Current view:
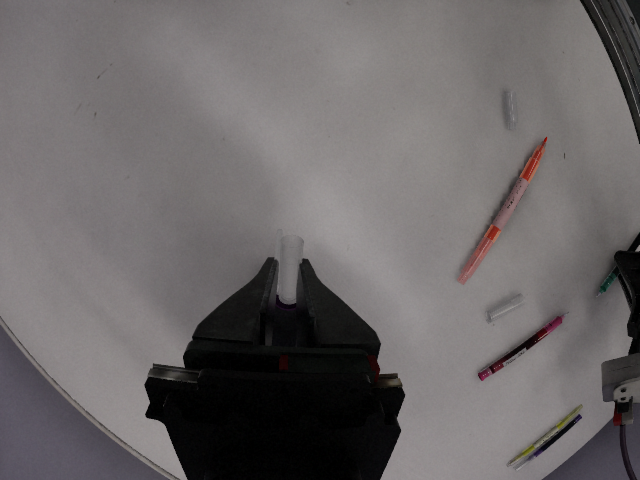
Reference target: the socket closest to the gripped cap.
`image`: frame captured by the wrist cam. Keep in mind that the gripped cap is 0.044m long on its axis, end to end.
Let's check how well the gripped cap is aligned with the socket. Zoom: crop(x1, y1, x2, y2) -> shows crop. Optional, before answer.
crop(220, 210, 350, 340)
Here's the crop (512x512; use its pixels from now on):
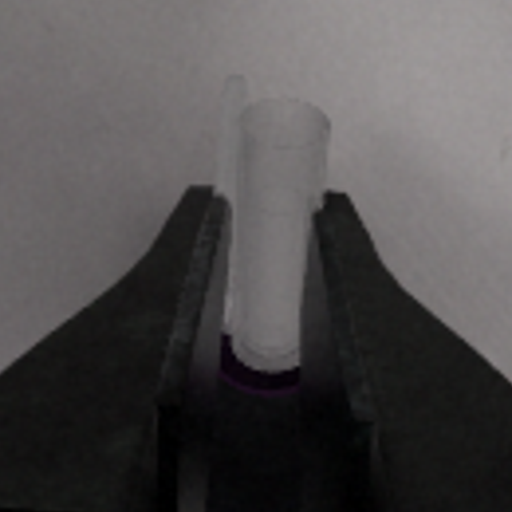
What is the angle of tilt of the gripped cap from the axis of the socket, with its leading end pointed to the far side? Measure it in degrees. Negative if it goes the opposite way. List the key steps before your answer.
If it were straight, the gripped cap would be seen about 50° from end-on
It's seen about 46° from end-on
Its back end leans 50 - 46 = 4° to the near side, so its leading end points to the far side
So: 4
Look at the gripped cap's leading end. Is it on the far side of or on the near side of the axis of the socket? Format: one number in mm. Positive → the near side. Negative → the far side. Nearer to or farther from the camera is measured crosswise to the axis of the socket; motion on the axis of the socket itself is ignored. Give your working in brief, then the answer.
Leading end at (259, 340), socket at (256, 353)
Gap along the axis ≈ 2.0 mm
Pushed straight in, it lands at (259, 350)
Its miss has a component of 2.7 px to the far side
Scale that way ≈ 4.38 px/mm
Offset = 2.7 / 4.38 = 0.6 mm
So: -0.6
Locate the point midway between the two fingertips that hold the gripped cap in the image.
(262, 277)
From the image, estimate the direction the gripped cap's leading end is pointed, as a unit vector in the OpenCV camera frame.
[-0.11, 0.82, 0.55]
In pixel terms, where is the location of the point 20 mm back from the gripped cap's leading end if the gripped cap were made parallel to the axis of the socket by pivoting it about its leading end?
(263, 229)
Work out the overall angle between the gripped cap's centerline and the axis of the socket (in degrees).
4 degrees
